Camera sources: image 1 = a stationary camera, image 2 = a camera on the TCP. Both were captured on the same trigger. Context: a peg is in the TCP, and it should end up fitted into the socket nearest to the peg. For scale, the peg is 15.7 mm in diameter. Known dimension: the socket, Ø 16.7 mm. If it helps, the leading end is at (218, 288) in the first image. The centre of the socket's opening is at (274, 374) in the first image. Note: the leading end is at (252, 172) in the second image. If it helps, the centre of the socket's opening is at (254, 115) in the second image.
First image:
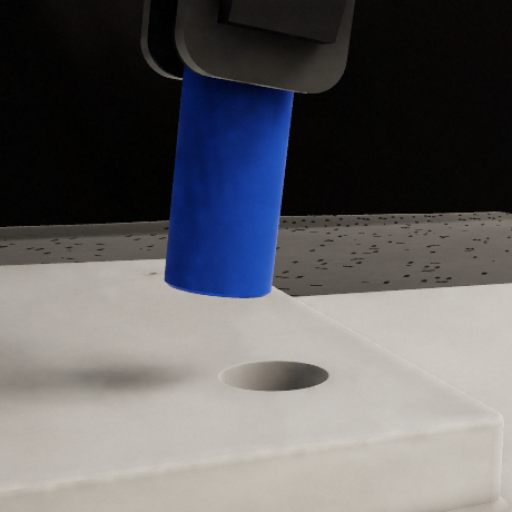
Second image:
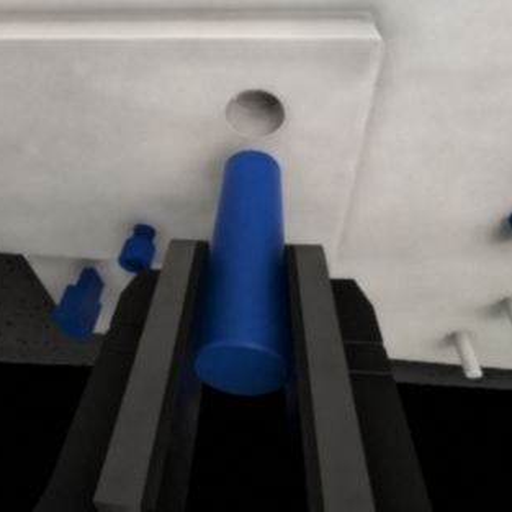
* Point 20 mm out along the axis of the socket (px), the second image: (251, 164)
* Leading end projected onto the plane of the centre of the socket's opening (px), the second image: (254, 138)
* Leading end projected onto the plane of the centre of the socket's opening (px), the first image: (219, 380)
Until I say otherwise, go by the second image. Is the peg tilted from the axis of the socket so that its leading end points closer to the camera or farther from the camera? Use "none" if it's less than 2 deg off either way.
Farther
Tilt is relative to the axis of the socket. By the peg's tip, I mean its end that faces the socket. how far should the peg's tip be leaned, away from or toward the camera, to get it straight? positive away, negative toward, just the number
-7°
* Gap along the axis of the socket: 14.3 mm
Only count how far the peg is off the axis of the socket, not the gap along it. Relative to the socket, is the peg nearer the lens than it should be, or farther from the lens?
Farther
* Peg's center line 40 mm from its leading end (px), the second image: (243, 316)
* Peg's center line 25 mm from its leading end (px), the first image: (235, 119)
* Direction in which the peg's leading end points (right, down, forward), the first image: [-0.14, 0.98, 0.17]
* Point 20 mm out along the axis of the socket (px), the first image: (274, 248)
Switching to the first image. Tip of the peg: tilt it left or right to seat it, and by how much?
Right by 7°
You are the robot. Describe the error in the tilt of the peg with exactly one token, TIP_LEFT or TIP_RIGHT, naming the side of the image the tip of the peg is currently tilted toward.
TIP_LEFT
